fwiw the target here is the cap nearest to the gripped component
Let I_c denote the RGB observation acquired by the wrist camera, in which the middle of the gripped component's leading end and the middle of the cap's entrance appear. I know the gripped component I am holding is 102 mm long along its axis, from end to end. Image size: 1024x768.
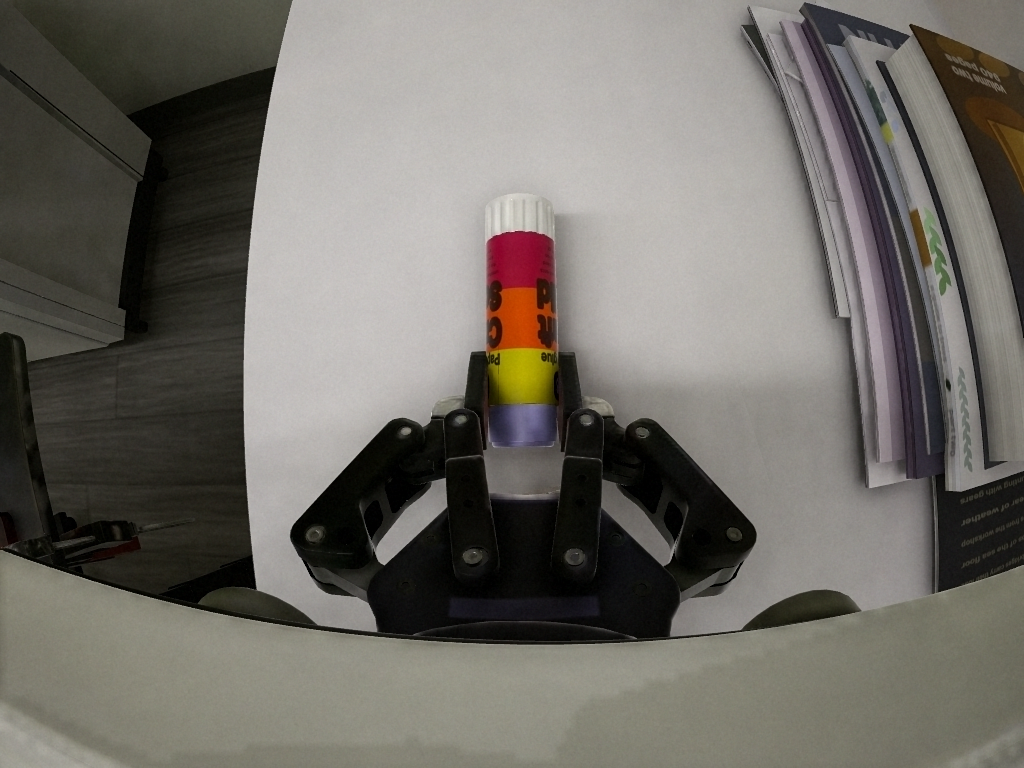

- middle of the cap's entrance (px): [541, 491]
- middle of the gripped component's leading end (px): [523, 446]
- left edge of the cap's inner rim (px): [509, 497]
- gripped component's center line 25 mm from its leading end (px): [522, 384]
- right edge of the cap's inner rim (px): [573, 484]
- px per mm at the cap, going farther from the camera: 0.2
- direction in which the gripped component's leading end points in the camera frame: [0.01, 0.99, -0.12]
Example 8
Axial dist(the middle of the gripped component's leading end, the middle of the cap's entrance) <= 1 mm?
no
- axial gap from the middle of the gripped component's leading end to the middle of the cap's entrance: 19.8 mm
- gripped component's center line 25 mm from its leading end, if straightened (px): [510, 385]
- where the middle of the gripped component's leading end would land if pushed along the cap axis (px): [533, 495]
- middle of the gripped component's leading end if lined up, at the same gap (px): [532, 445]
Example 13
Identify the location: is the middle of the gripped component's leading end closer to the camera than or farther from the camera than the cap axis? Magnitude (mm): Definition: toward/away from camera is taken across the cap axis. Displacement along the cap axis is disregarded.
Can't tell exactly from this view: somewhere between 34.0 mm closer and 10.0 mm closer. A closer look or another angle would help.
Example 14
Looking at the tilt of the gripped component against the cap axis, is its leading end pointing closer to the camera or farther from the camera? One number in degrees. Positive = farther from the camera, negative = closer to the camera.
1.1
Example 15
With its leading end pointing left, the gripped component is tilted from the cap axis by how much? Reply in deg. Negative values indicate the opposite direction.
10.7
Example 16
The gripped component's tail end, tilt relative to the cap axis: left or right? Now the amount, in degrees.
10.7° right
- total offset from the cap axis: 14.2 mm
